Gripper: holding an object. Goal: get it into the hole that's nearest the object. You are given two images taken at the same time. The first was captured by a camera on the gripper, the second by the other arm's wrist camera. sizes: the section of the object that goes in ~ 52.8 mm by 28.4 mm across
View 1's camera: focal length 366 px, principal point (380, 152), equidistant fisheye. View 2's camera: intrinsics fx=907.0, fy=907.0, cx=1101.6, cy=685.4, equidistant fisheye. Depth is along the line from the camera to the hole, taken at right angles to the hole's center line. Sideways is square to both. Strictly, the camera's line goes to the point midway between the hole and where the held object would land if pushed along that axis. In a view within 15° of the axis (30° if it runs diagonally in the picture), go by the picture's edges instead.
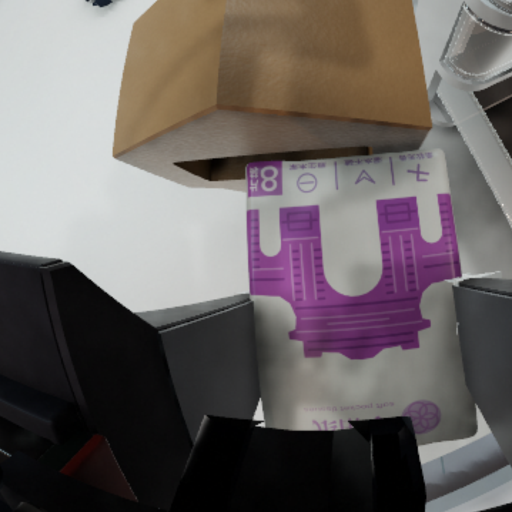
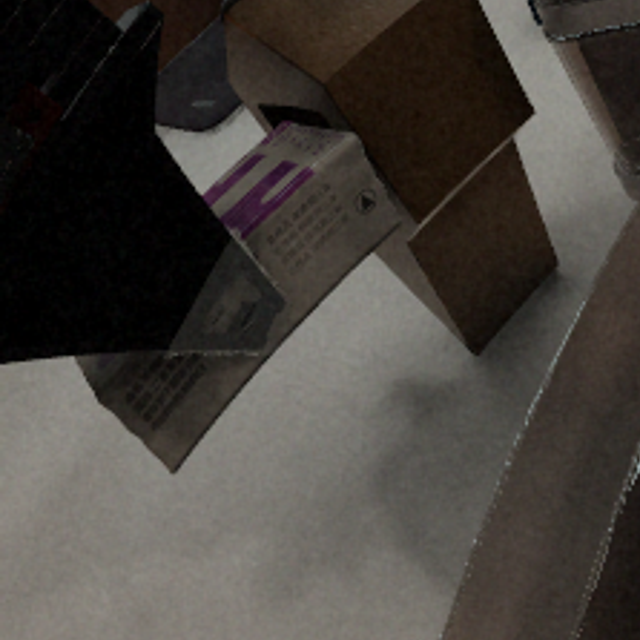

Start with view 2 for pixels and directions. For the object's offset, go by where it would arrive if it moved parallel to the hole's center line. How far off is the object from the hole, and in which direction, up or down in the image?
9.7 mm down
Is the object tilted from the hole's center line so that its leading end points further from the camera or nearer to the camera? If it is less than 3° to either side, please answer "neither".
neither
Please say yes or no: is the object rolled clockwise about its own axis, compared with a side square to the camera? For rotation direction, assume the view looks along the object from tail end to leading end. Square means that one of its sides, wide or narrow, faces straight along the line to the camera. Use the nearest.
yes
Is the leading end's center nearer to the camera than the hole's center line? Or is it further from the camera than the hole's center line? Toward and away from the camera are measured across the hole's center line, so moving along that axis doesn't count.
nearer
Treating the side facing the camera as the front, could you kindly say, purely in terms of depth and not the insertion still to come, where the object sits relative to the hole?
In front of it
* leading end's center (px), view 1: (345, 168)
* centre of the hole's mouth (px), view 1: (277, 166)
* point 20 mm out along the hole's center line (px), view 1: (280, 238)
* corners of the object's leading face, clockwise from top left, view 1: (243, 161), (445, 143), (427, 173), (268, 187)
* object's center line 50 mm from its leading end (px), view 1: (362, 347)
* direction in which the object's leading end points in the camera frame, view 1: [-0.10, -0.94, 0.33]
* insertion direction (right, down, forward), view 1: [-0.10, -0.97, 0.24]
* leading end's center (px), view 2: (341, 165)
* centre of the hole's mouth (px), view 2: (312, 145)
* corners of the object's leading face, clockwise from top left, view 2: (283, 117), (358, 129), (408, 220), (327, 194)
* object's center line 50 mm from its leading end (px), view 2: (187, 317)
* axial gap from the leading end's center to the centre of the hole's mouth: 1.5 mm
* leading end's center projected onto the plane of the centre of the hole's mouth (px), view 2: (345, 160)
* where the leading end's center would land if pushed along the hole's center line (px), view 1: (345, 163)
